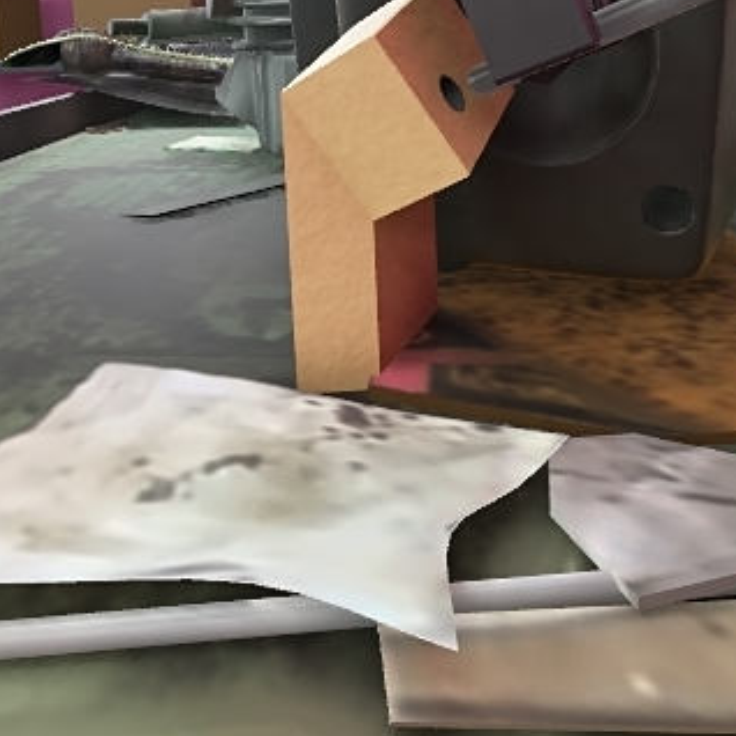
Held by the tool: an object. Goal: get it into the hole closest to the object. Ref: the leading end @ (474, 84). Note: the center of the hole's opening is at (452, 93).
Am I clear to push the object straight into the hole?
No. Swing the object's back end 4° up in the image, pivoting on its leading end. Then guide it straight in.
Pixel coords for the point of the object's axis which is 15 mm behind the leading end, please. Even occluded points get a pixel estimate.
(557, 47)
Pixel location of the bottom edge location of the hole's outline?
(460, 109)
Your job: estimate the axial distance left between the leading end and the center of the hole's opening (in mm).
4.5
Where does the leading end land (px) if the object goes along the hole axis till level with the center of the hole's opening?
(452, 96)
